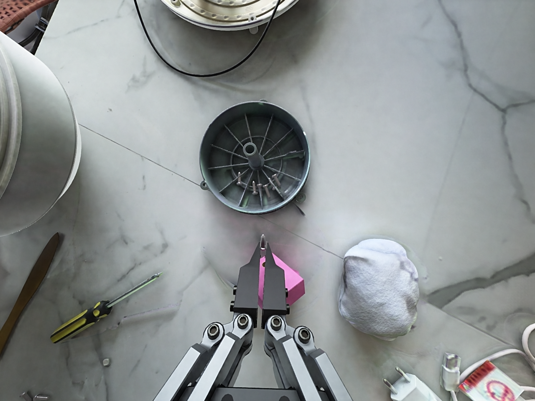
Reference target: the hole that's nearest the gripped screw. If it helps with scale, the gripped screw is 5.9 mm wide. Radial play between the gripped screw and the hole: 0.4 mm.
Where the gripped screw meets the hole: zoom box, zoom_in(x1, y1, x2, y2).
zoom_in(210, 190, 310, 290)
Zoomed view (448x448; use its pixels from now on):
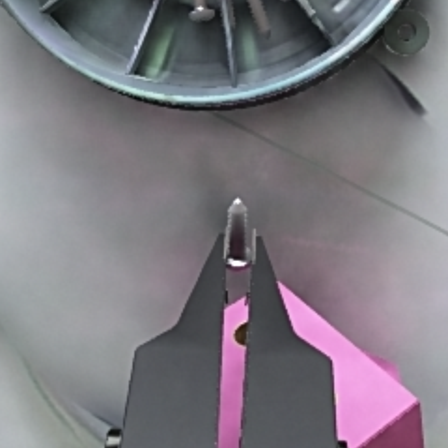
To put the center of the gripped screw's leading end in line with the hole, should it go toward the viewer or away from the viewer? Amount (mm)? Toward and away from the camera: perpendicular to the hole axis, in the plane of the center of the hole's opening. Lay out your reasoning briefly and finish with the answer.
Leading end at (237, 264), hole at (250, 333)
Gap along the axis ≈ 20.8 mm
Pushed straight in, it lands at (253, 345)
Its miss has a component of 12.7 px toward the viewer
Scale that way ≈ 3.62 px/mm
Offset = 12.7 / 3.62 = 3.5 mm
So: 3.5 mm away
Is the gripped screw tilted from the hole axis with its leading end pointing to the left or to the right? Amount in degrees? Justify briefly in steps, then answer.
Leading end at (237, 264)
10 mm back along its center line: (237, 222)
If it were straight, that would be at (229, 222)
The difference has a component of 8.2 px to the right
At about 5.37 px/mm, that's 8.2 / 5.37 = 1.5 mm
Its rear end leans asin(1.5 / 10) = 9° that way, so its leading end points to the left
So: 9° left
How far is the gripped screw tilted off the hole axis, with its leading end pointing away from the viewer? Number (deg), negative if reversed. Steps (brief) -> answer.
Leading end at (237, 264)
10 mm back along its center line: (237, 222)
If it were straight, that would be at (229, 222)
The difference has a component of 1.7 px toward the viewer
At about 3.24 px/mm, that's 1.7 / 3.24 = 0.5 mm
Its rear end leans asin(0.5 / 10) = 3° that way, so its leading end points away from the viewer
So: +3
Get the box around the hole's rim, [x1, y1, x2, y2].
[234, 321, 266, 346]
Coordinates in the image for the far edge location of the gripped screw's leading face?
(235, 254)
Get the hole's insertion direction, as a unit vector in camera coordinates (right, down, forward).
[0.15, 0.90, 0.41]
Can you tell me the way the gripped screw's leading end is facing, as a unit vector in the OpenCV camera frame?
[-0.01, 0.90, 0.44]
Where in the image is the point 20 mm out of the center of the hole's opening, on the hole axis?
(234, 256)
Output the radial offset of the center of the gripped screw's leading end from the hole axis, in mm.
3.5
